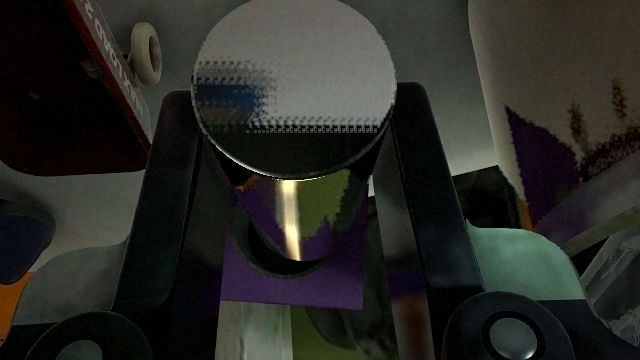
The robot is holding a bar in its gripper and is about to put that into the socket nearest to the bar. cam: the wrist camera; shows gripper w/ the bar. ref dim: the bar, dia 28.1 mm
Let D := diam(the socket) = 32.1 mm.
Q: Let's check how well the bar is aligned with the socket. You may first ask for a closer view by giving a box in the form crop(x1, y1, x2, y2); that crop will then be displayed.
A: crop(160, 50, 440, 330)
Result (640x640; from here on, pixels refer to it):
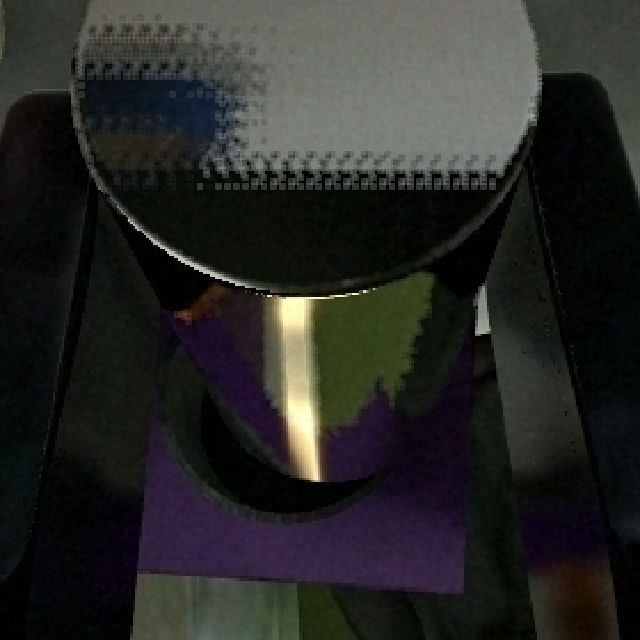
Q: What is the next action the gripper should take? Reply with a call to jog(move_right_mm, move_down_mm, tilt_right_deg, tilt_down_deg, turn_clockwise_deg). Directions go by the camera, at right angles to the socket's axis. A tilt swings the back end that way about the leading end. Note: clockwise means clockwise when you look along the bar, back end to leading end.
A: jog(-6.1, 0.8, 0, 5, 0)
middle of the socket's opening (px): (287, 391)
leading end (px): (329, 363)
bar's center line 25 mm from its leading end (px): (325, 307)
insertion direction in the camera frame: [-0.01, 0.19, 0.98]
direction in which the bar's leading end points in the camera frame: [-0.01, 0.27, 0.96]
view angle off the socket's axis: 7°
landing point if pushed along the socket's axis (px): (332, 385)
